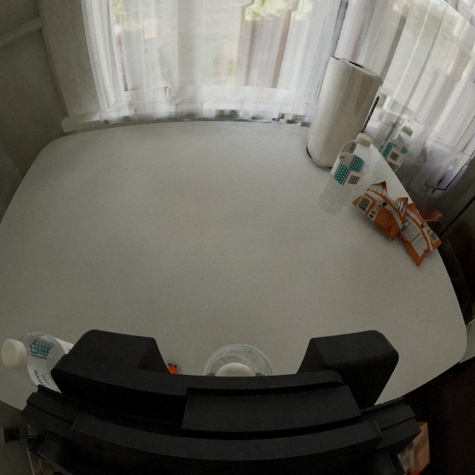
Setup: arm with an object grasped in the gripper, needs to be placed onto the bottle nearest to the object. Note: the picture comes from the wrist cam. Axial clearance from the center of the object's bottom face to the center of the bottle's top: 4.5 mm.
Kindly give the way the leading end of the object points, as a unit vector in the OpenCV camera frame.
[-0.01, 0.47, 0.88]

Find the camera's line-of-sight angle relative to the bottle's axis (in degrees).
7°

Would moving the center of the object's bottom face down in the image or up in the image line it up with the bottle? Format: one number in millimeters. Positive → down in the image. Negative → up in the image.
-2.9

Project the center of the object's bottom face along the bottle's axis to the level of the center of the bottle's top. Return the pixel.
x=234, y=382

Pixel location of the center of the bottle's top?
x=244, y=378

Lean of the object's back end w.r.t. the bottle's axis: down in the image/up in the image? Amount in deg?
Hard to tell from this view: probably between 9° up and 41° down. I'd look again from closer, or from another side.

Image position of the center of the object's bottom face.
x=235, y=382

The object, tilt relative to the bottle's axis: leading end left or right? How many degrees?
Unclear from this view: somewhere between 7° left and 43° right. A closer look or another angle would help.
